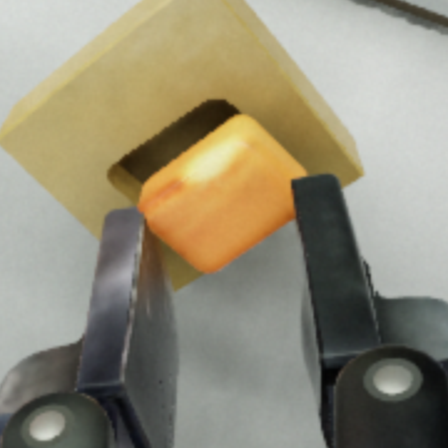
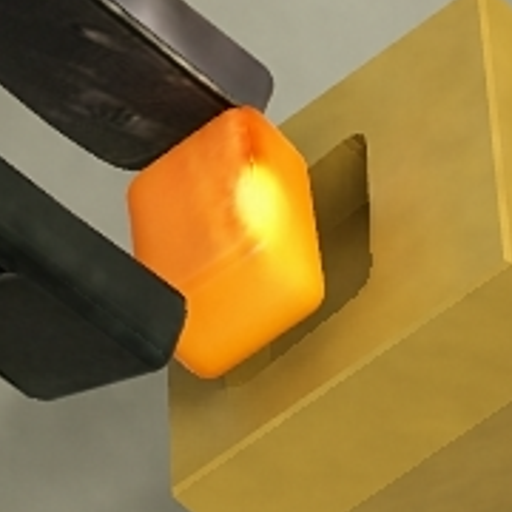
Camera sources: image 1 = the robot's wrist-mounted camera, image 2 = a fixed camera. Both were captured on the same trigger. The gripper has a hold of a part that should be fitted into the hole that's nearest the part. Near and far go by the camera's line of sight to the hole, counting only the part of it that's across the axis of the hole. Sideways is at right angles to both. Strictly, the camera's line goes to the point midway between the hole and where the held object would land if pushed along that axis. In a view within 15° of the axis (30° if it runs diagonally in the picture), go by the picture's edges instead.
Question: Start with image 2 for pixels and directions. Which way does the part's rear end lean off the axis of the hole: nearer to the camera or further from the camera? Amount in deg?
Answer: 9° nearer
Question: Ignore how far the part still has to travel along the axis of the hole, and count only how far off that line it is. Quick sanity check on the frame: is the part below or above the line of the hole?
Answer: Below
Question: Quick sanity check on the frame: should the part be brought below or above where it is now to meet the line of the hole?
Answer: Above
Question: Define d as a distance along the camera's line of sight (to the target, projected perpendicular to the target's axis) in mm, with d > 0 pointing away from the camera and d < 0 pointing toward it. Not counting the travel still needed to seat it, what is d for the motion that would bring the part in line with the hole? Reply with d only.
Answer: 2
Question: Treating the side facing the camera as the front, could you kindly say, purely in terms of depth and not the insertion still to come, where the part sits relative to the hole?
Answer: In front of it
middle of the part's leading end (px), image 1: (223, 177)
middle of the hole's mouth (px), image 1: (199, 171)
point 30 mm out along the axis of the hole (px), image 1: (191, 288)
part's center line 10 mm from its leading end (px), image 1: (226, 202)
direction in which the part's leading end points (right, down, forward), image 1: [0.01, -0.43, 0.90]
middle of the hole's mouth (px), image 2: (296, 259)
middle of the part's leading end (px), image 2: (262, 275)
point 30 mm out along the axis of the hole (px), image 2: (91, 84)
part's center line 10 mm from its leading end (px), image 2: (203, 221)
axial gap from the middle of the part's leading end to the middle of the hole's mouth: 3 mm
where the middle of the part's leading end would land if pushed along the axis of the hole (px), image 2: (283, 292)
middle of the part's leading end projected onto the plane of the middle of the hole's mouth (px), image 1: (223, 167)
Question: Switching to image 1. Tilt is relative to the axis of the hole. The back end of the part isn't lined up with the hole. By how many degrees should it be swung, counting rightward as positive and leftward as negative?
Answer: -3°
